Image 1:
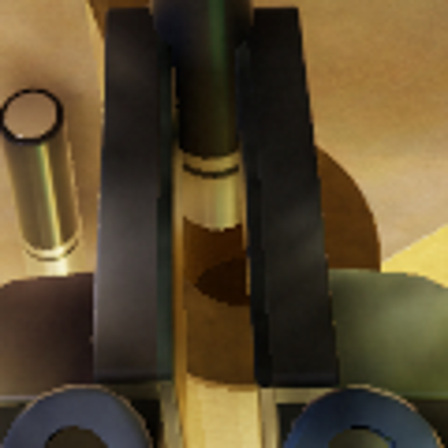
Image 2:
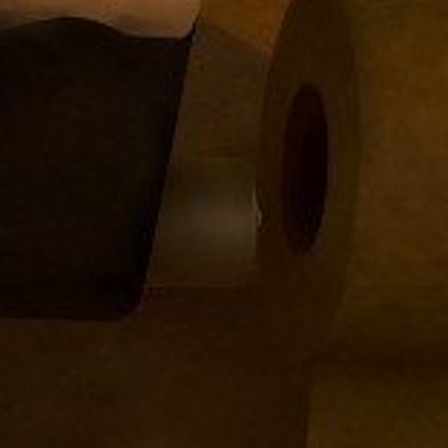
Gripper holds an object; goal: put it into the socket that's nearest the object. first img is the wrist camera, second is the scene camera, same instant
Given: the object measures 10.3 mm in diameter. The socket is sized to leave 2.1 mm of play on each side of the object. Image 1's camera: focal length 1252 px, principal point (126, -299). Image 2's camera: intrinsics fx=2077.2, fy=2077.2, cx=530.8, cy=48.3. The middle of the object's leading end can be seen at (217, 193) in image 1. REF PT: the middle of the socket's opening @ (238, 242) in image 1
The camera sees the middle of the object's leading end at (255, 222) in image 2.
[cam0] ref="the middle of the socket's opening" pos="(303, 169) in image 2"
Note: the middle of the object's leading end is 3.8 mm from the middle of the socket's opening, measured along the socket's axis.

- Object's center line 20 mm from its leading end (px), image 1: (208, 85)
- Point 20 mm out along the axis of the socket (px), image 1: (231, 142)
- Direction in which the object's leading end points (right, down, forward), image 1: [0.09, 0.81, 0.59]
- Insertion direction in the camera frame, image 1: [0.09, 0.79, 0.61]
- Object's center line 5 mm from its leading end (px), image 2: (194, 221)
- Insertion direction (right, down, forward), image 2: [0.93, 0.06, 0.37]
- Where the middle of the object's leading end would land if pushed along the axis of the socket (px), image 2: (301, 223)
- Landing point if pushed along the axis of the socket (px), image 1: (218, 211)
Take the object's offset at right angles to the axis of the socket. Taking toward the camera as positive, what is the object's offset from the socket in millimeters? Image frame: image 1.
-3.9 mm
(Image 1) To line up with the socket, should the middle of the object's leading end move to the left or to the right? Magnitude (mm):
2.0 mm right
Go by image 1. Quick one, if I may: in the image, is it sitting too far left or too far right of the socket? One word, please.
left
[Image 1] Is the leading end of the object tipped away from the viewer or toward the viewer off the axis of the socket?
Toward
